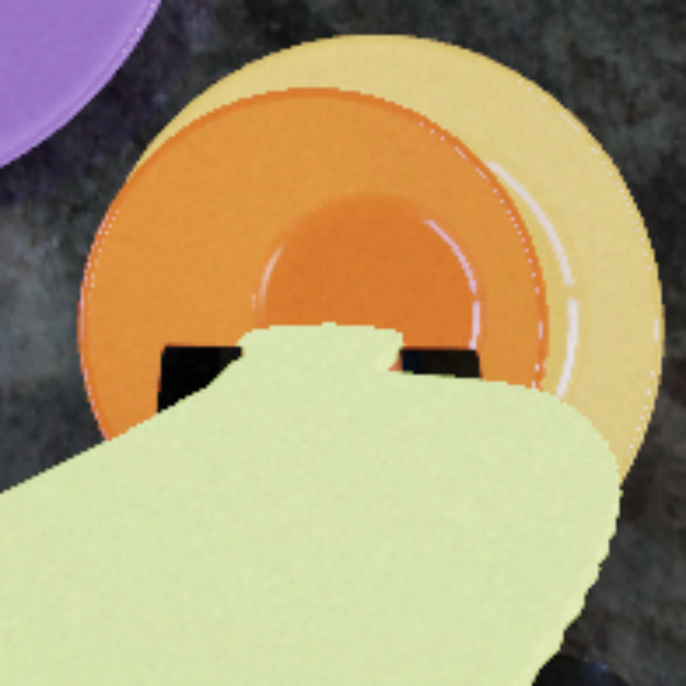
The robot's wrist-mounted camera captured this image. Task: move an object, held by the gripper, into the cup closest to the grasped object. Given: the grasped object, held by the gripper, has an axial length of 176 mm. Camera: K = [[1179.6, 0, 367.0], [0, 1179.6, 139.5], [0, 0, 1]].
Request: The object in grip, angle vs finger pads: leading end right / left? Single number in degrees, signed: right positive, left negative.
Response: 3
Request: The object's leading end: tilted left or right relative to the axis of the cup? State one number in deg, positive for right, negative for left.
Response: -7
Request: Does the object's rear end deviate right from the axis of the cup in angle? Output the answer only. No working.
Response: yes
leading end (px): x=328, y=335
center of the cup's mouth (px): x=307, y=323
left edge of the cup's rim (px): x=87, y=322
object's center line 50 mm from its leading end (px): x=317, y=351
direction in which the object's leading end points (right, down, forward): [-0.01, 0.13, 0.99]
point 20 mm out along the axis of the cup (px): x=283, y=327
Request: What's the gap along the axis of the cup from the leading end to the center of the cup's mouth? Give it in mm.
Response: Unclear from nearly end-on: about 0 to 10 mm. A side view would help.
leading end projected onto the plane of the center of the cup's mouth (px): x=335, y=333
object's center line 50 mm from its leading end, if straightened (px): x=259, y=351
